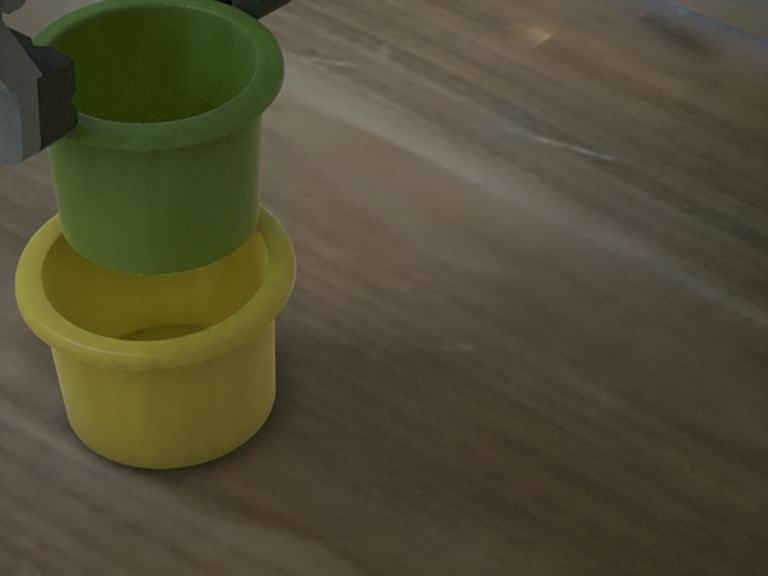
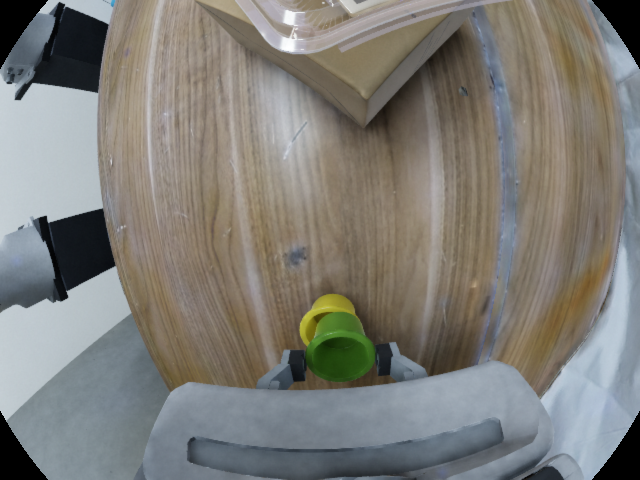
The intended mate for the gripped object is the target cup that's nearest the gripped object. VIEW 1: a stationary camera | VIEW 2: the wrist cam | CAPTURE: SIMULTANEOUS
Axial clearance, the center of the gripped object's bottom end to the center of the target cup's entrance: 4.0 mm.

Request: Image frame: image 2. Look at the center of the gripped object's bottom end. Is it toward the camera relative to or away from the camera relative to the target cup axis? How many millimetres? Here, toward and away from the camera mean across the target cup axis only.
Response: Toward, 6.6 mm
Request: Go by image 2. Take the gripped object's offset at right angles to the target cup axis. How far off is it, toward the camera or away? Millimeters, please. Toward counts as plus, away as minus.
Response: +6.6 mm
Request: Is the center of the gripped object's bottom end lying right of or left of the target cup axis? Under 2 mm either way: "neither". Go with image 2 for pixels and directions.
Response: Right
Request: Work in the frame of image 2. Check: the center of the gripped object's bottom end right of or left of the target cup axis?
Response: Right
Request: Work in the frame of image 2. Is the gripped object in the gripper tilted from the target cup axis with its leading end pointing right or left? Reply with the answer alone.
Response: Left
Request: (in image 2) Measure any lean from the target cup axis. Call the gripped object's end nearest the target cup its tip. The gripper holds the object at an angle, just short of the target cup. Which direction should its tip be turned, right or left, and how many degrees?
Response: Right, 3 degrees
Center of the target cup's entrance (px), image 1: (154, 263)
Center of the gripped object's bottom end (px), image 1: (160, 216)
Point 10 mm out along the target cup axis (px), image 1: (149, 224)
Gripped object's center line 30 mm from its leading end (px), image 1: (151, 89)
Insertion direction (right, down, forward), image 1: [0.04, 0.76, 0.65]
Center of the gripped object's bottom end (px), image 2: (339, 331)
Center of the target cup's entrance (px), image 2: (330, 333)
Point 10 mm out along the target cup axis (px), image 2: (329, 340)
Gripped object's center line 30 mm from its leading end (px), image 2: (340, 353)
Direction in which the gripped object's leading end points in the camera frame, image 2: [0.05, -0.25, 0.97]
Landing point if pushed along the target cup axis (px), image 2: (339, 328)
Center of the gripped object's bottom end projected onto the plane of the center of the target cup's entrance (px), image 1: (161, 232)
